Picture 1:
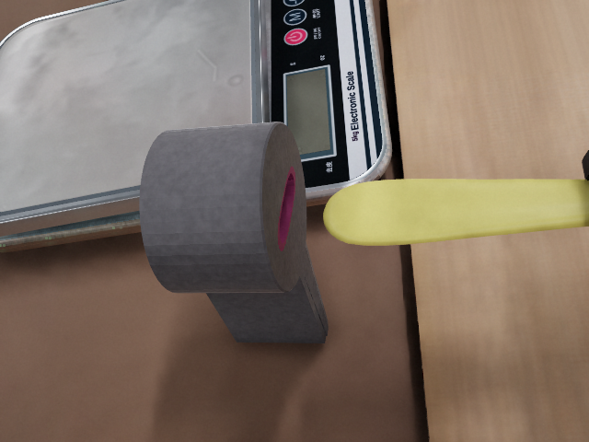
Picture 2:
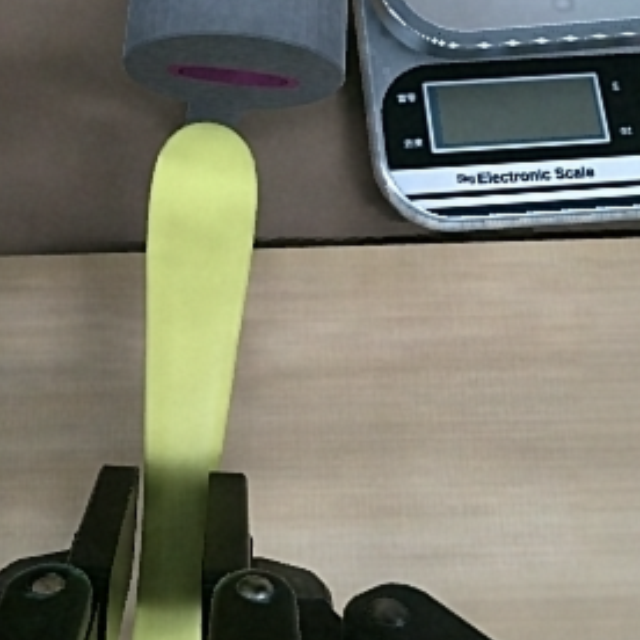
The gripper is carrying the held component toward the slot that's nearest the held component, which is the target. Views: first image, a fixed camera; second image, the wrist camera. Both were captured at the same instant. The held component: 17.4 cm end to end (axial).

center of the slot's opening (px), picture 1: (287,207)
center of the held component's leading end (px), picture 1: (323,214)
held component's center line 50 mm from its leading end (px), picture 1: (502,207)
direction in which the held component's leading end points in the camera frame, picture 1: [-0.96, 0.04, 0.27]
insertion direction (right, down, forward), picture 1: [-0.97, 0.03, 0.25]
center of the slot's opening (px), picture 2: (233,76)
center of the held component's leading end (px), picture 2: (210,123)
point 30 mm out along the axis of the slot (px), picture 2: (223,204)
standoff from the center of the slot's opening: 12.1 mm
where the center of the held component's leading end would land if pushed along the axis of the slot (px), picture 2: (214,72)
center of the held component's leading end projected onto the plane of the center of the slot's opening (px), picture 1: (283,215)
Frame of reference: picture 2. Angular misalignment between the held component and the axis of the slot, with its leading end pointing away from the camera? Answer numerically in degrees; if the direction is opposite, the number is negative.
1
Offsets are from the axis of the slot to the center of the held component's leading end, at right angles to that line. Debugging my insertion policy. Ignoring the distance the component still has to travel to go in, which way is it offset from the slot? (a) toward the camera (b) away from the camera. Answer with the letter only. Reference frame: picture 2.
a
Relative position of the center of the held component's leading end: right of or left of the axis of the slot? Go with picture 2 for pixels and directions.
left
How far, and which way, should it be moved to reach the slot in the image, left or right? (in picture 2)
4.4 mm right
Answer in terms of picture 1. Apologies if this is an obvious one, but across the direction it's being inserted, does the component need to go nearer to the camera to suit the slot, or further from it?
further
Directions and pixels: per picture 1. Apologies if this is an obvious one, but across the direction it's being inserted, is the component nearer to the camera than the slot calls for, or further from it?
nearer
